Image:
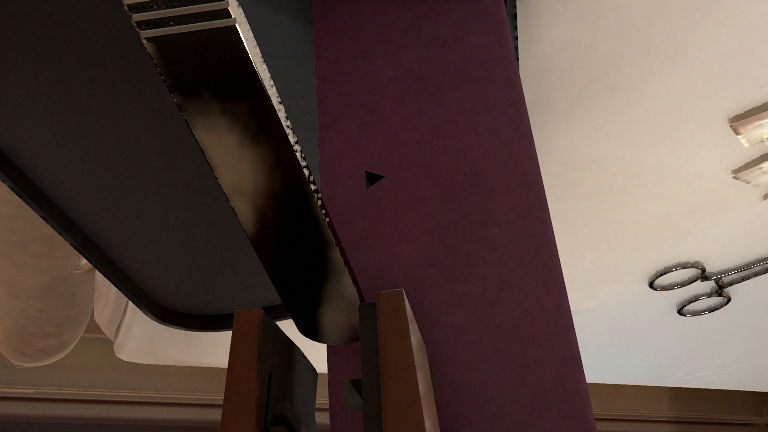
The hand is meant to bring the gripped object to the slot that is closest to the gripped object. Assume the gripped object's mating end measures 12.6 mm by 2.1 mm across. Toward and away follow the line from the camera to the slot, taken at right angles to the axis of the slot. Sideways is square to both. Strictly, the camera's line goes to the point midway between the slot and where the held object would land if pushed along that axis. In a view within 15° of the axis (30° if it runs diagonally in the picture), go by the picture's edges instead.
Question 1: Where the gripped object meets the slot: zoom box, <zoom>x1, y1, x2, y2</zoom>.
<zoom>170, 122, 480, 432</zoom>
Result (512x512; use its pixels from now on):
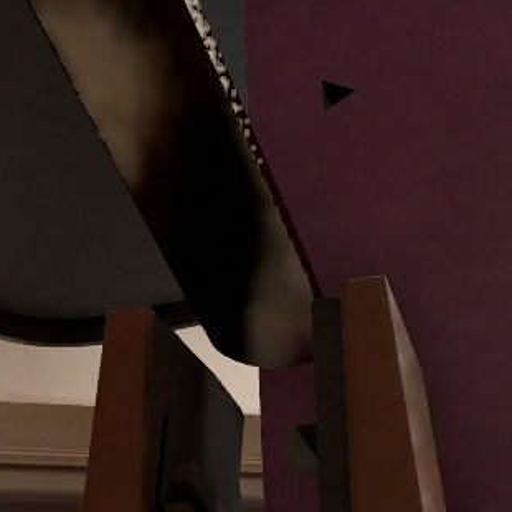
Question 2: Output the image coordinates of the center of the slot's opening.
(362, 441)
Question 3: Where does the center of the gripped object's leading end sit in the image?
(285, 359)
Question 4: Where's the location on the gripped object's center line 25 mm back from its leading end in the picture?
(223, 230)
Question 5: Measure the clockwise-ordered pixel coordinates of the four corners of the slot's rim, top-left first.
(294, 425), (426, 407), (431, 457), (297, 475)
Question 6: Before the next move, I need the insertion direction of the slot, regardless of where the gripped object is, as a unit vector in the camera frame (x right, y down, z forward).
[0.19, 0.50, 0.84]
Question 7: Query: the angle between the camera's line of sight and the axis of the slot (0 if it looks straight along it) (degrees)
21
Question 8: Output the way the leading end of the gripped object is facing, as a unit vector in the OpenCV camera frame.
[0.18, 0.59, 0.79]
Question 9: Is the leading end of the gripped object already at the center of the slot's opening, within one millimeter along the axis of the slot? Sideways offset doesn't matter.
No
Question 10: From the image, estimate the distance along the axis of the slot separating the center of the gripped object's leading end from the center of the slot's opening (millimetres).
32.1
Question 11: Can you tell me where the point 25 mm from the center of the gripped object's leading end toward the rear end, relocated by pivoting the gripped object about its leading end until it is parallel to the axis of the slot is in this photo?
(220, 255)
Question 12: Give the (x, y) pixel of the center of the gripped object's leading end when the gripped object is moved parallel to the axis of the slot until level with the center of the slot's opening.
(344, 454)
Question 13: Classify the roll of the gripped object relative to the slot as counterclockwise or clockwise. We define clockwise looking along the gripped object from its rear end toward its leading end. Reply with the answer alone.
Clockwise
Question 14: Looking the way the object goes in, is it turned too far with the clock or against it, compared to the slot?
With it
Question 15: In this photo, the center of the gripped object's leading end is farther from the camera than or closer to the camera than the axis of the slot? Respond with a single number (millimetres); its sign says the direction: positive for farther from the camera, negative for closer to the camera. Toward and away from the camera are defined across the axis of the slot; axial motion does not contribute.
-0.2
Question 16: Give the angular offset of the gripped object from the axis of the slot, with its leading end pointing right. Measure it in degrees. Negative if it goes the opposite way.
-3
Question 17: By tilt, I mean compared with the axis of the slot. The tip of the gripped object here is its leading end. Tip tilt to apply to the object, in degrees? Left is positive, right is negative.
-3°
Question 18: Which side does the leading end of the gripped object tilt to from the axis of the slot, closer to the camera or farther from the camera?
Closer
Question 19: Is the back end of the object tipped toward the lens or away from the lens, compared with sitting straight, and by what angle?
Away from the lens, 5°
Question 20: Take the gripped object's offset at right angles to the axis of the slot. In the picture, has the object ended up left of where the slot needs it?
Yes
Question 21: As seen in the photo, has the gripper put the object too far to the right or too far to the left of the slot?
It has put it too far to the left.
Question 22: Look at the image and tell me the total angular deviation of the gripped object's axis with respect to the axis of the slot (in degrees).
6
